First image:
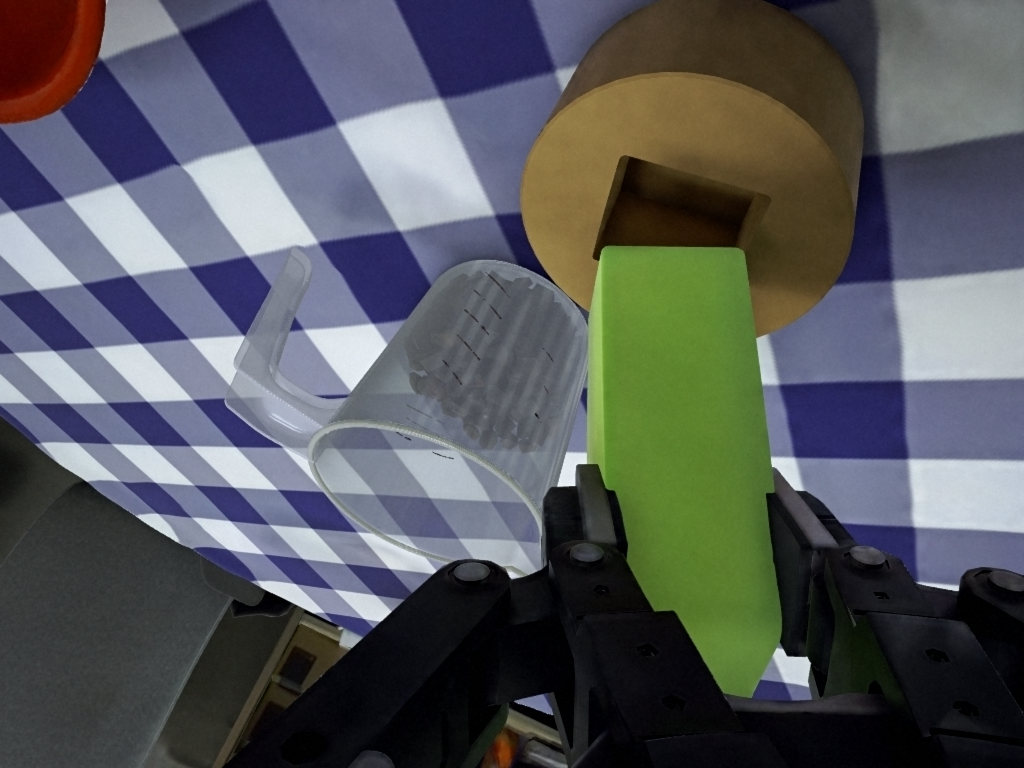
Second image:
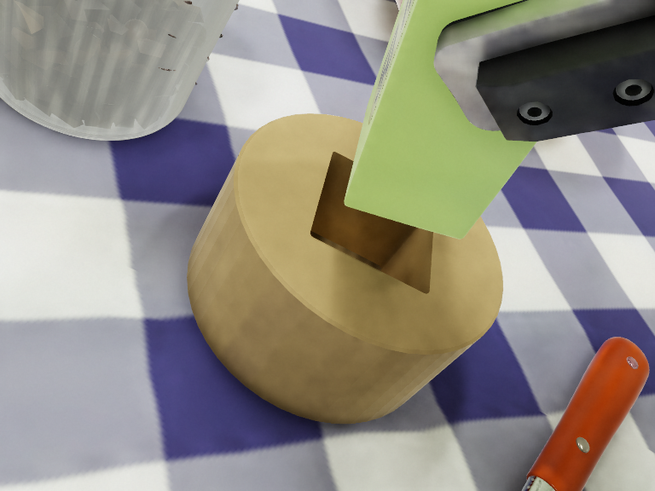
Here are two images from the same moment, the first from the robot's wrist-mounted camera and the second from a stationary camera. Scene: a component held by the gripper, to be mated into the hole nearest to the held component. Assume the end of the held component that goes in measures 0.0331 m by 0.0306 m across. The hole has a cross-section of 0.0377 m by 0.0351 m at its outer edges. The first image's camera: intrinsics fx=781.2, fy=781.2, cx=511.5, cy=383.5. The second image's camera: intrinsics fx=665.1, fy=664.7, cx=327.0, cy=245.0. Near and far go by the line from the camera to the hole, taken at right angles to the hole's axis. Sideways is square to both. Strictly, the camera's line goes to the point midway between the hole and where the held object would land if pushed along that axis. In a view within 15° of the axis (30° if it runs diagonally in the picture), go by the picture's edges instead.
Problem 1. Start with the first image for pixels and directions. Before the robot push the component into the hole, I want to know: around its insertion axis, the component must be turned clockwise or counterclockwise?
Clockwise
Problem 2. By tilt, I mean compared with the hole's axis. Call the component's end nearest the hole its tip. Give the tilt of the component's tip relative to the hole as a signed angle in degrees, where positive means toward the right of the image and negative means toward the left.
-18°
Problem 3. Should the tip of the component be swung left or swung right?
It should be swung right.
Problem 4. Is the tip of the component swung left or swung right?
It's swung left.
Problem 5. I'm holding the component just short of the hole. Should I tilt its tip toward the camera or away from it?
Away from the camera.
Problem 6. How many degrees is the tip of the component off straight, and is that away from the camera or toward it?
14°, toward the camera
